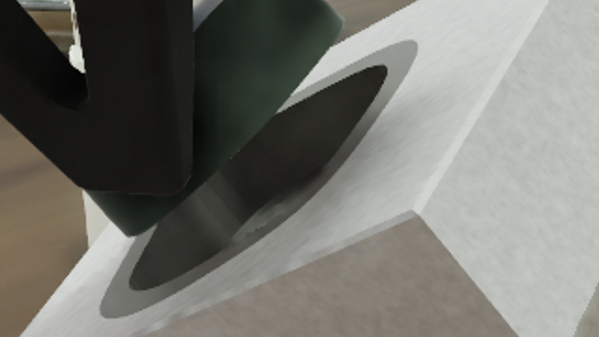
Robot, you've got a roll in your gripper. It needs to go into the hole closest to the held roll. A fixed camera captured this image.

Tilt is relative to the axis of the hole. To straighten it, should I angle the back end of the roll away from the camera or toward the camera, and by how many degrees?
Toward the camera, 7 degrees

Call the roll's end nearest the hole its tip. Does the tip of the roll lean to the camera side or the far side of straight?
It leans to the camera side, by 7°.

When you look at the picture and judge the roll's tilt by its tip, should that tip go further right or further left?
The tip should go further left.

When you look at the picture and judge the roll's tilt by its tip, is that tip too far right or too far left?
The tip is too far right.

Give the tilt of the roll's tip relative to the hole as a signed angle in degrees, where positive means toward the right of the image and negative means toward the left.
+5°

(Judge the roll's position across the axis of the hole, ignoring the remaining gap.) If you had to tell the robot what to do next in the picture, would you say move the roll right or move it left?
I'd say move it left.

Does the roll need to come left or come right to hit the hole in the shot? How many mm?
Left, 1.8 mm

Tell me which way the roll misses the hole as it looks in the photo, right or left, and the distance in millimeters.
Right, 1.8 millimeters
